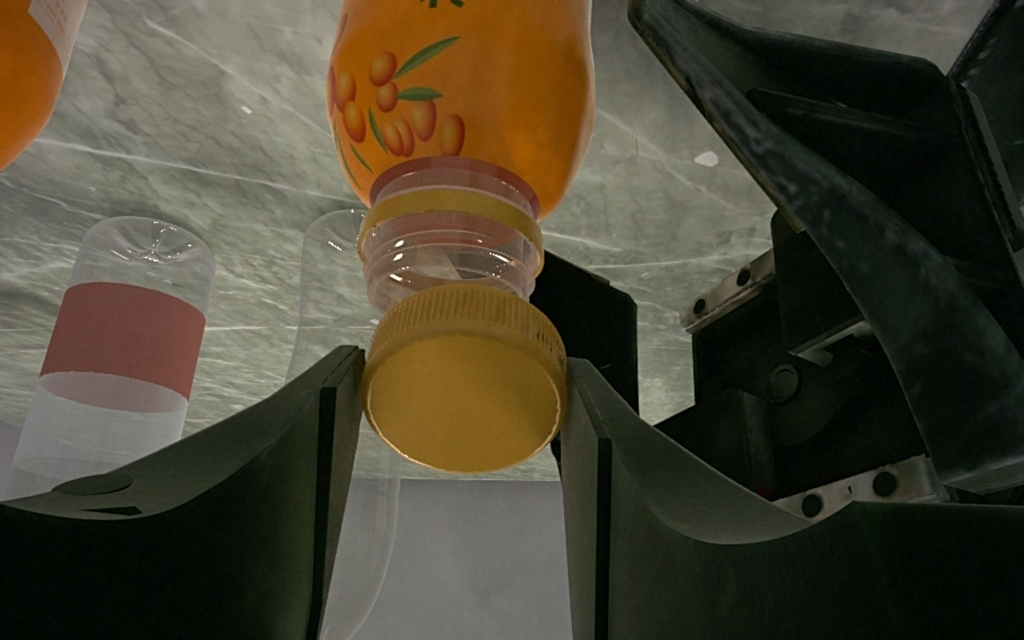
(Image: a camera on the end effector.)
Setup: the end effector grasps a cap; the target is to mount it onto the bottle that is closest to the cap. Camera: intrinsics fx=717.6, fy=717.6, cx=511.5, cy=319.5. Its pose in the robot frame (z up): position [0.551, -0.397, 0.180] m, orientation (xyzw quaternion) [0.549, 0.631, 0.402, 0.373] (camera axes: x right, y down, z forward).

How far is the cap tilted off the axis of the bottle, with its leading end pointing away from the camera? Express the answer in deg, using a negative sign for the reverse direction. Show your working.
If it were straight, the cap would be seen about 70° from end-on
It's seen about 41° from end-on
Its back end leans 70 - 41 = 29° toward the camera, so its leading end points away from the camera
Answer: 29
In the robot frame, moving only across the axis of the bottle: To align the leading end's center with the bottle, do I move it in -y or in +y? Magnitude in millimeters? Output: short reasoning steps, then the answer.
Move right ≈ -5.0 mm, along [-0.03, 1.00, 0.00]
Move away from the camera ≈ 0.3 mm, along [1.00, 0.03, 0.00]
y: -5.0 × 1.0 + 0.3 × 0.03 = -5.0 mm
Answer: -y, 5.0 mm
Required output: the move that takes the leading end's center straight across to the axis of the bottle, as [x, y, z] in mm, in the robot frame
[0.4, -4.9, 0.0]
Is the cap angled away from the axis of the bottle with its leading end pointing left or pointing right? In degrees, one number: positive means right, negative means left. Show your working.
Leading end at [467, 364]
10 mm back along its center line: [464, 398]
If it were straight, that would be at [465, 411]
The difference has a component of 1.8 px left
At about 5.09 px/mm, that's 1.8 / 5.09 = 0.4 mm
Its back end leans asin(0.4 / 10) = 2° that way, so its leading end points right
Answer: 2
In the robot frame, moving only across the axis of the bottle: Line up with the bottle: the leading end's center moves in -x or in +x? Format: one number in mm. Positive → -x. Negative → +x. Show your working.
Move right ≈ -5.0 mm, along [-0.03, 1.00, 0.00]
Move away from the camera ≈ 0.3 mm, along [1.00, 0.03, 0.00]
x: -5.0 × -0.03 + 0.3 × 1.0 = 0.4 mm
Answer: -0.4
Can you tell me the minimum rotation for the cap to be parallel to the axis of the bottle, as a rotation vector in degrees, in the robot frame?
[-3, 29, 0]
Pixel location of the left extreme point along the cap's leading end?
[368, 356]
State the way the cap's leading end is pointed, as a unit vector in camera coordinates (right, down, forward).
[0.02, -0.61, 0.79]
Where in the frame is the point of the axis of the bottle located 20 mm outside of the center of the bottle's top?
[441, 392]
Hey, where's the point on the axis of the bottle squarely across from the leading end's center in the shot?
[443, 363]
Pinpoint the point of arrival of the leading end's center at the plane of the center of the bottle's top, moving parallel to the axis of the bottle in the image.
[471, 303]
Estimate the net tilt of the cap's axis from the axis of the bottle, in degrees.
29°
